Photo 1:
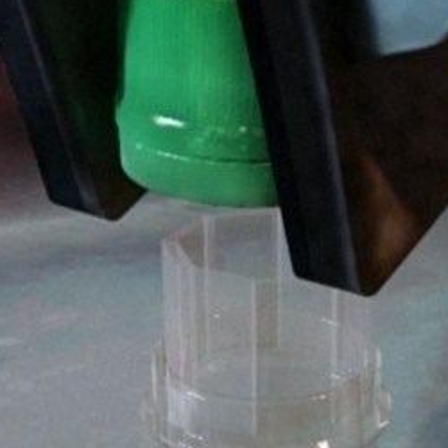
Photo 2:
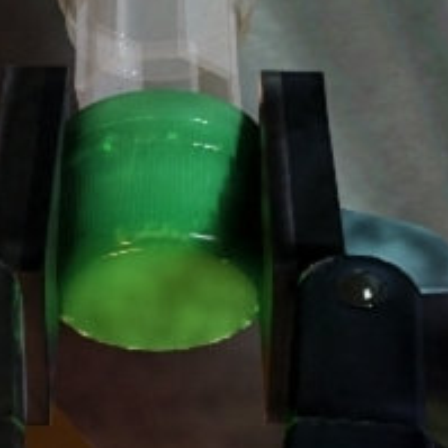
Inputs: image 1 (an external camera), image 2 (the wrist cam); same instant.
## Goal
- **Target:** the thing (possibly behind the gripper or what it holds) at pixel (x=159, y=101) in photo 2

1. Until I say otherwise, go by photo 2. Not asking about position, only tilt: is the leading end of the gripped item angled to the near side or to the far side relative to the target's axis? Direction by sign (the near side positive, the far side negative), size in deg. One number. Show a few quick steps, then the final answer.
Leading end at [160, 152]
10 mm back along its center line: [160, 225]
If it were straight, that would be at [161, 224]
The difference has a component of 0.2 px to the far side
At about 4.84 px/mm, that's 0.2 / 4.84 = 0.0 mm
Its back end leans asin(0.0 / 10) = 0° that way
Answer: 0
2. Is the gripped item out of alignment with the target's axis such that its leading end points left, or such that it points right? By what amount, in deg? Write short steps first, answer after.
Leading end at [160, 152]
10 mm back along its center line: [160, 225]
If it were straight, that would be at [161, 224]
The difference has a component of 0.8 px left
At about 8.92 px/mm, that's 0.8 / 8.92 = 0.1 mm
Its back end leans asin(0.1 / 10) = 1° that way, so its leading end points right
Answer: 1 deg right
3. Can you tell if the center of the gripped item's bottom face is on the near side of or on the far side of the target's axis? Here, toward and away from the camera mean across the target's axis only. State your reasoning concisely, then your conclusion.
Photo 2: leading end at [160, 152], target at [159, 101]
Photo 1: leading end at [255, 164], target at [267, 244]
Let g be the gap along the axis, d the offset away from photo 2's camera, and s the offset to the right in photo 2
s ≈ 0.0 mm
In photo 2 it looks 5.9 mm out along the axis: 0.8 g + 0.6 d = 5.9
In photo 1 it looks -1.2 mm across the axis (right is positive): 0.56 d - 0.83 s = -1.2
Solving: g = 9.0 mm, d = -2.1 mm
Answer: near side
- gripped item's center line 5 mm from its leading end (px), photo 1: [255, 113]
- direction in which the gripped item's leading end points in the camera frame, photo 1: [-0.04, 0.92, 0.38]
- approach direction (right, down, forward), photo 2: [-0.06, -0.75, 0.66]
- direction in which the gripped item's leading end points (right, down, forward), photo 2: [-0.05, -0.75, 0.66]
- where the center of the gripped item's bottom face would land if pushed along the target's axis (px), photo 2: [159, 91]
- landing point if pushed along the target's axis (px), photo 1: [255, 250]
